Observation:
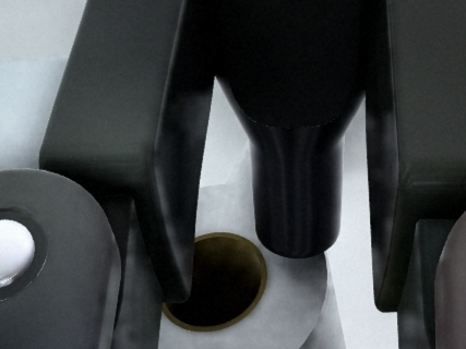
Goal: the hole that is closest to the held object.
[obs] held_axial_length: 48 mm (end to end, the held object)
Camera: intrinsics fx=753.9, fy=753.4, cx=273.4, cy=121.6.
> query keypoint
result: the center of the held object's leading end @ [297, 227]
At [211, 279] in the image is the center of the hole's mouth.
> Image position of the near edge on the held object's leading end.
[312, 259]
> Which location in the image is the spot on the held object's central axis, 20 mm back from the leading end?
[296, 105]
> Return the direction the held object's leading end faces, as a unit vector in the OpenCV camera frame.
[0.03, 0.76, 0.65]
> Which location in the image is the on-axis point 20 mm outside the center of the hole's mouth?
[171, 191]
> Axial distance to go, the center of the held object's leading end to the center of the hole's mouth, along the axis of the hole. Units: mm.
3.2 mm
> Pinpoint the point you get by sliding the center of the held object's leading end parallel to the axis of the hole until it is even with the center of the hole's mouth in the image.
[301, 240]
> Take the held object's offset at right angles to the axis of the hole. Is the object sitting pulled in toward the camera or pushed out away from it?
Pushed out away from the camera, 1.0 mm.
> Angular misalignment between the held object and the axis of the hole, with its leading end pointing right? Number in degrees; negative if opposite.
-9.6
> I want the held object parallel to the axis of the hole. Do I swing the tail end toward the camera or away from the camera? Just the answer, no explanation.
Toward
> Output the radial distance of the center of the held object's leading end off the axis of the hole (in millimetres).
12.5 mm
